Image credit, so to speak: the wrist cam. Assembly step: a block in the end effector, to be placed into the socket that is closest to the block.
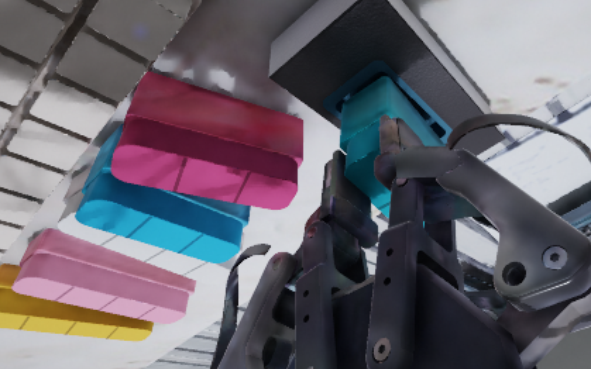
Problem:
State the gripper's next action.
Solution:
Swing the block's tail end 6° to the right and 9° away from the viewer, pivoting on its leading end. Turn it 3° anticlockwise, as seen from its tail end. Then slide it straight in.
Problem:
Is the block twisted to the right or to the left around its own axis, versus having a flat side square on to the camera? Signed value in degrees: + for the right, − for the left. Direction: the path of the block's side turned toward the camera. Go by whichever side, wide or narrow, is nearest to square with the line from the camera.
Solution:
-32
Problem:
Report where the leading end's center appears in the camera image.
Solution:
(396, 127)
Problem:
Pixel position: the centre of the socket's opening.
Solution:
(394, 120)
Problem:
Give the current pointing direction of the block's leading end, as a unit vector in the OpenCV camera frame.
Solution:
[-0.04, -0.63, 0.78]
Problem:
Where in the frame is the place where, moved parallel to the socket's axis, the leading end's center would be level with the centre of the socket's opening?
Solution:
(394, 119)
